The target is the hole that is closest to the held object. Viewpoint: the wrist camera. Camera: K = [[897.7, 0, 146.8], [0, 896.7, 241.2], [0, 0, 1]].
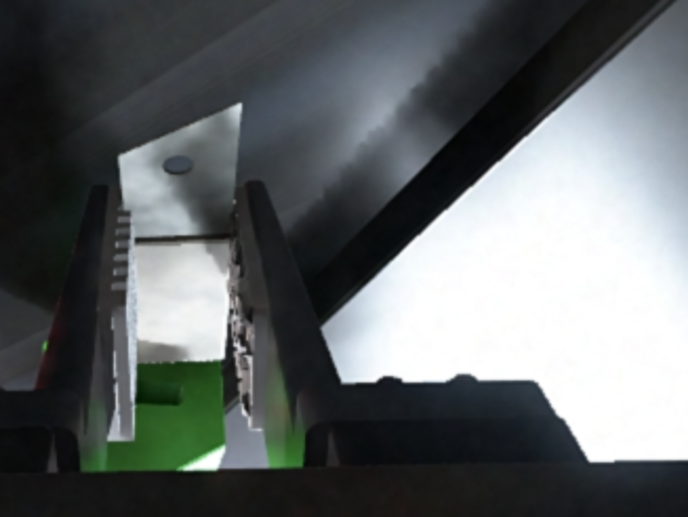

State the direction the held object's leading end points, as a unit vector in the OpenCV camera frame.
[0.01, 0.53, 0.85]
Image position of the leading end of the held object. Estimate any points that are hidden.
x=177, y=359
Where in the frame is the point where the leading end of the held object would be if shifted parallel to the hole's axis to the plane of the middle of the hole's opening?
x=173, y=377
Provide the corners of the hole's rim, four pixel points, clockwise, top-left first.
x=82, y=378, x=183, y=382, x=183, y=405, x=81, y=401
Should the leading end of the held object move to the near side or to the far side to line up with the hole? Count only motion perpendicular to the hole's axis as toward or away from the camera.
Near side
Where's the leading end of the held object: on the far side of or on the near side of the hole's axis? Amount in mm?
6 mm to the far side
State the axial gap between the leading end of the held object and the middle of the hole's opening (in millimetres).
8
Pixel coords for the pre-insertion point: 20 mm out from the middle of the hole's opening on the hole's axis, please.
x=140, y=347
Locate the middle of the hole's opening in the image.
x=132, y=392
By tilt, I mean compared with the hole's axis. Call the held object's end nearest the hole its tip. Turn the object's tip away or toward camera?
toward
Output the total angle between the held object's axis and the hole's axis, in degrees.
8
